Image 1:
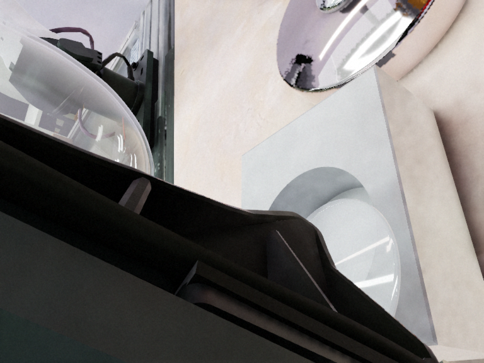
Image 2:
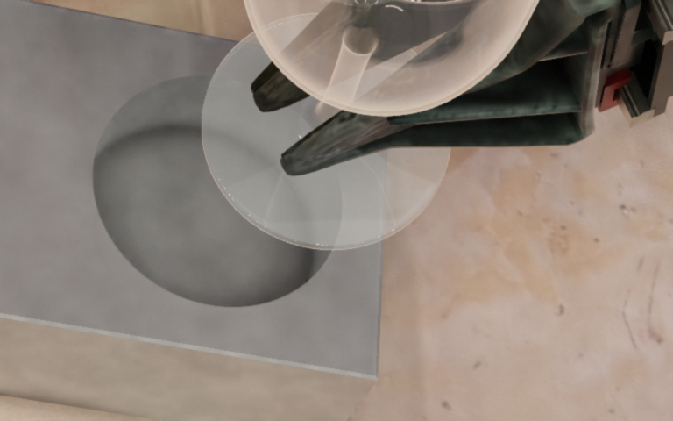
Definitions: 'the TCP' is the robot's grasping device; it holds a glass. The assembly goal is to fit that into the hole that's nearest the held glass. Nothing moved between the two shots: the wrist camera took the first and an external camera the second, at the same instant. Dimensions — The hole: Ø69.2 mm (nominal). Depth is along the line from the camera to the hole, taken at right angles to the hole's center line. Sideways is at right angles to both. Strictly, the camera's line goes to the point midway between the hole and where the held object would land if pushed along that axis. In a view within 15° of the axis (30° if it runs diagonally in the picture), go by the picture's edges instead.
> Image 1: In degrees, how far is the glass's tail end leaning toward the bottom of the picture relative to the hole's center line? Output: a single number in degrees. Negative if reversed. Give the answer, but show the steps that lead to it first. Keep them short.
Leading end at (326, 287)
10 mm back along its center line: (304, 279)
If it were straight, that would be at (306, 282)
The difference has a component of 1.9 px toward the top of the picture
At about 2.9 px/mm, that's 1.9 / 2.9 = 0.7 mm
Its tail end leans asin(0.7 / 10) = 4° that way, so its leading end points toward the bottom of the picture
So: -4
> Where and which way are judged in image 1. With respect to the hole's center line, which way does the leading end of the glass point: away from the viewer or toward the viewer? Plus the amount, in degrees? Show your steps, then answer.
Leading end at (326, 287)
10 mm back along its center line: (304, 279)
If it were straight, that would be at (306, 282)
The difference has a component of 4.0 px away from the viewer
At about 2.1 px/mm, that's 4.0 / 2.1 = 1.9 mm
Its tail end leans asin(1.9 / 10) = 11° that way, so its leading end points toward the viewer
So: 11 degrees toward
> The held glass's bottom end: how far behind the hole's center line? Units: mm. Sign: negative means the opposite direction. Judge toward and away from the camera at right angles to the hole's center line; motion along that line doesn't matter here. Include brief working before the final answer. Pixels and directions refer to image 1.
Image 1: leading end at (326, 287), hole at (307, 240)
Image 2: leading end at (326, 131), hole at (218, 189)
Let g be the gap along the axis, d the offset away from image 1's camera, and s the offset downward in image 1
s ≈ 15.6 mm
In image 1 it looks -11.1 mm out along the axis: 0.71 g + 0.7 d - 0.04 s = -11.1
In image 2 it looks 27.8 mm out along the axis: 0.51 g - 0.86 d - 0.07 s = 27.8
Solving: g = 11.6 mm, d = -26.7 mm
So: -26.7
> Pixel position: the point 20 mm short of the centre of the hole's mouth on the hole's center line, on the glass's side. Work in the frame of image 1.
(274, 229)
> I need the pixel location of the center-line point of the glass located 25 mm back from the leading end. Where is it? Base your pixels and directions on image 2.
(339, 97)
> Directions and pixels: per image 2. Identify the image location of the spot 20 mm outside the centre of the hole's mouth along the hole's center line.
(238, 155)
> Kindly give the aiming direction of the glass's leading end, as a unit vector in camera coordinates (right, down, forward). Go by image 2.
[-0.14, 0.33, 0.94]
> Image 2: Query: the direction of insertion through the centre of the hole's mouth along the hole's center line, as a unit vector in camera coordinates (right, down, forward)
[-0.29, 0.43, 0.85]
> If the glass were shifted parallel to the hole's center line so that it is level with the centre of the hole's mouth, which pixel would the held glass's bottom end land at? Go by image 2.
(314, 151)
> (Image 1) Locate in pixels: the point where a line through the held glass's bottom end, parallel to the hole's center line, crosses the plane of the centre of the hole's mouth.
(346, 292)
